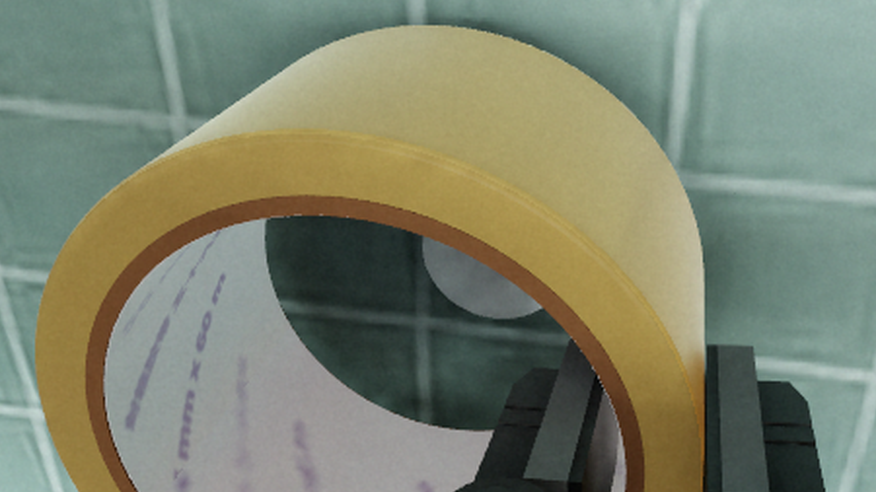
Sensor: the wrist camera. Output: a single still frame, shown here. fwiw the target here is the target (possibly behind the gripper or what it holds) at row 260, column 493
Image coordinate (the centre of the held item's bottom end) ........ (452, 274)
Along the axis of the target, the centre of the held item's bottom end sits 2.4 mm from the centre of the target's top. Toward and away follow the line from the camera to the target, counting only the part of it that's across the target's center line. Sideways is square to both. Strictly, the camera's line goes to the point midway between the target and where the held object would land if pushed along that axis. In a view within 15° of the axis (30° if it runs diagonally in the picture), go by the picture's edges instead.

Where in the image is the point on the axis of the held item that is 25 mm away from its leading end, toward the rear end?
(416, 345)

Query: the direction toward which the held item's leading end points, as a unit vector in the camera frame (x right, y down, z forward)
[0.13, -0.48, 0.87]

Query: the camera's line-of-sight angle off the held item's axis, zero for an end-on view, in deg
31.6

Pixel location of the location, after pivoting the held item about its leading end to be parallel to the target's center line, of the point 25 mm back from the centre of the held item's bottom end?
(418, 347)

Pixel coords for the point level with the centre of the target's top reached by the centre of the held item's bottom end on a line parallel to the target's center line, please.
(455, 269)

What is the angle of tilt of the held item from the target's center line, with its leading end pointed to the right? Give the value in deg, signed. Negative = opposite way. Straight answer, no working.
+0.9

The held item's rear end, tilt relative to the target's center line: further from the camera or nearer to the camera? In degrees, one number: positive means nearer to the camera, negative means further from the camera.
+0.5

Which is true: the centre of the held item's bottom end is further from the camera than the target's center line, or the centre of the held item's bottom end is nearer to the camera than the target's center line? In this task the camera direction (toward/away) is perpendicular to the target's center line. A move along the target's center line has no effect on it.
further
